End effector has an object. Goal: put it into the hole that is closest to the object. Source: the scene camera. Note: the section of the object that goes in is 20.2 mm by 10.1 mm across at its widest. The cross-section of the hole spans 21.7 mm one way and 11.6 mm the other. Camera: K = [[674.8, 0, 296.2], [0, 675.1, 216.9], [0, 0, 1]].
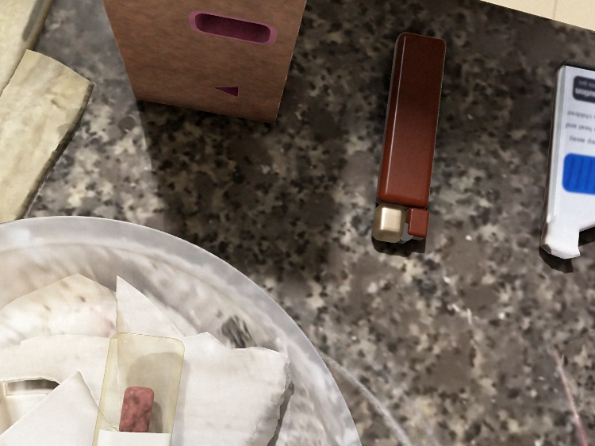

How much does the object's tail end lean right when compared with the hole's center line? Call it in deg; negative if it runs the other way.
1.6
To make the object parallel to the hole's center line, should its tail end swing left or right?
left
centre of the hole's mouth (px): (232, 28)
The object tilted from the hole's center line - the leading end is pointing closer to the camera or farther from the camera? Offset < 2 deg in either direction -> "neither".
neither
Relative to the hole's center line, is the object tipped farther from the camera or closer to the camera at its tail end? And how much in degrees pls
farther, 0.8 deg
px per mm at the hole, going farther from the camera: 1.6
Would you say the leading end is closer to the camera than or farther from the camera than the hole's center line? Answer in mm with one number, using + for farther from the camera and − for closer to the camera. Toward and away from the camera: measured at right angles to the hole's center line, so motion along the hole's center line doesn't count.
13.3
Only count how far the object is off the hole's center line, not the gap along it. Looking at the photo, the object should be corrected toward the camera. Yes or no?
Yes
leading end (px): (149, 335)
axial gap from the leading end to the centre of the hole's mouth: 88.6 mm
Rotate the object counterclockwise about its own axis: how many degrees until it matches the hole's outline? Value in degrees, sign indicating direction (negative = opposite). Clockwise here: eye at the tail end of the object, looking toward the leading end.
25.8
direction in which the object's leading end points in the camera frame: [0.12, -0.98, 0.18]
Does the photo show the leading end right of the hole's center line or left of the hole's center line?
left
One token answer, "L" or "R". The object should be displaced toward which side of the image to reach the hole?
R
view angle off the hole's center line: 64.1 deg
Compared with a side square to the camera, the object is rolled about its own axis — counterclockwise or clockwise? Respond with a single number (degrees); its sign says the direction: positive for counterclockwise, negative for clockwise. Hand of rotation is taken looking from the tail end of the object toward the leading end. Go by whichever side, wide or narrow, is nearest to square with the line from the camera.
-20.2
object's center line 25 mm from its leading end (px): (134, 428)
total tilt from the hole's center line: 1.8 deg
